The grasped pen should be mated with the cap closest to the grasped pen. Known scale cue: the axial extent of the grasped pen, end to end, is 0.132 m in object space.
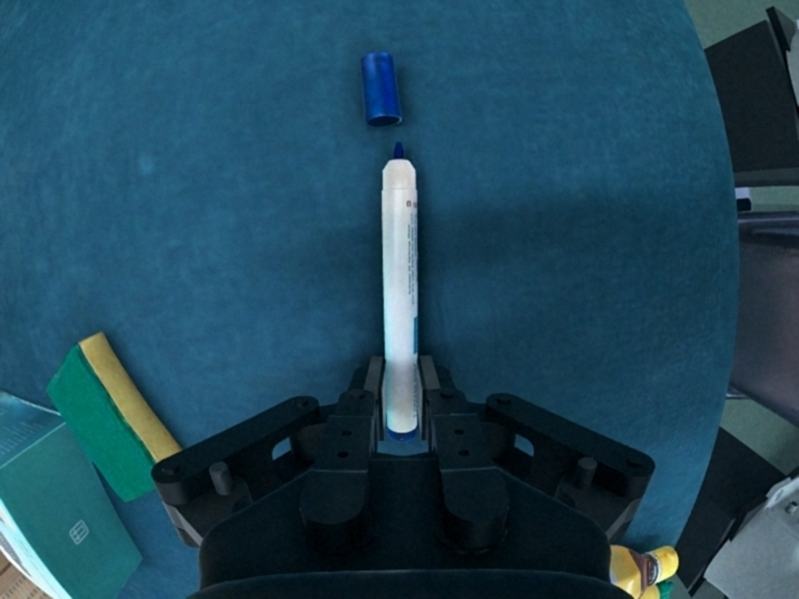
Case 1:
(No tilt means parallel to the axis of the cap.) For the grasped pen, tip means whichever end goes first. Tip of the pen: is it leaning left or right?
Right.

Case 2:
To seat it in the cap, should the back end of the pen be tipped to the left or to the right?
right

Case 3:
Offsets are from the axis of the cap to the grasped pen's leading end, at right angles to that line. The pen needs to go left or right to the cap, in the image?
Left

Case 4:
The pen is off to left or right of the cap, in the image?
Right

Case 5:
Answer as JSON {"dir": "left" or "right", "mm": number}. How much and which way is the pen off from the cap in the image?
{"dir": "right", "mm": 5.2}
